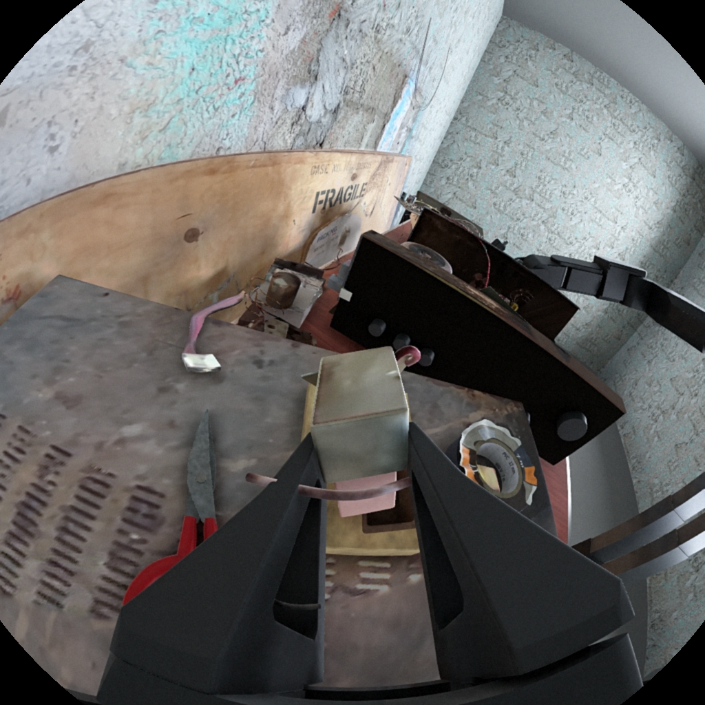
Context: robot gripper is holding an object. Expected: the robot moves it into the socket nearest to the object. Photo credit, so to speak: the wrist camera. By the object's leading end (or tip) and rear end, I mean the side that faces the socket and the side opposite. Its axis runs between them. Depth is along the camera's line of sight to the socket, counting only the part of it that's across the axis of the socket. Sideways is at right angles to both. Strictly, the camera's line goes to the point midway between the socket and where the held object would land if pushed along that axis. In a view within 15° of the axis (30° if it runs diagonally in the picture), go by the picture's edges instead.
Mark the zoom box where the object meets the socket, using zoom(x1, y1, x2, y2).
zoom(230, 300, 520, 590)
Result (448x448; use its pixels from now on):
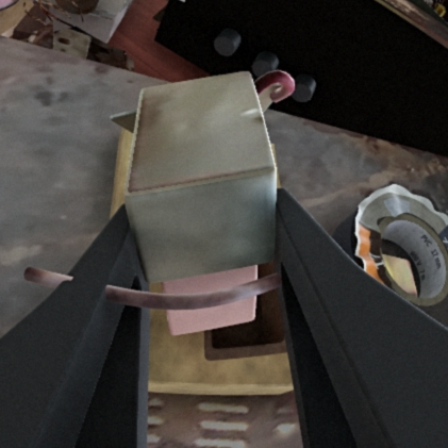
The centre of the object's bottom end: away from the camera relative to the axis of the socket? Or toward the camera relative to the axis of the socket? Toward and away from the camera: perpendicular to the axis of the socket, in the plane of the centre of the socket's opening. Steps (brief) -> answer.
Leading end at (210, 274), socket at (246, 287)
Gap along the axis ≈ 9.8 mm
Pushed straight in, it lands at (197, 287)
Its miss has a component of 34.8 px toward the camera
Scale that way ≈ 2.92 px/mm
Offset = 34.8 / 2.92 = 11.9 mm
Answer: toward
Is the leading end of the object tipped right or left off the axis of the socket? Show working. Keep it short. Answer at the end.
Leading end at (210, 274)
30 mm back along its center line: (199, 193)
If it were straight, that would be at (260, 223)
The difference has a component of 64.2 px left
At about 4.42 px/mm, that's 64.2 / 4.42 = 14.5 mm
Its rear end leans asin(14.5 / 30) = 29° that way, so its leading end points right
Answer: right
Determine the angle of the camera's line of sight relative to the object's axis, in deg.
38°
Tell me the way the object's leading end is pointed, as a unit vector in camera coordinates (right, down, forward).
[0.12, 0.88, 0.47]
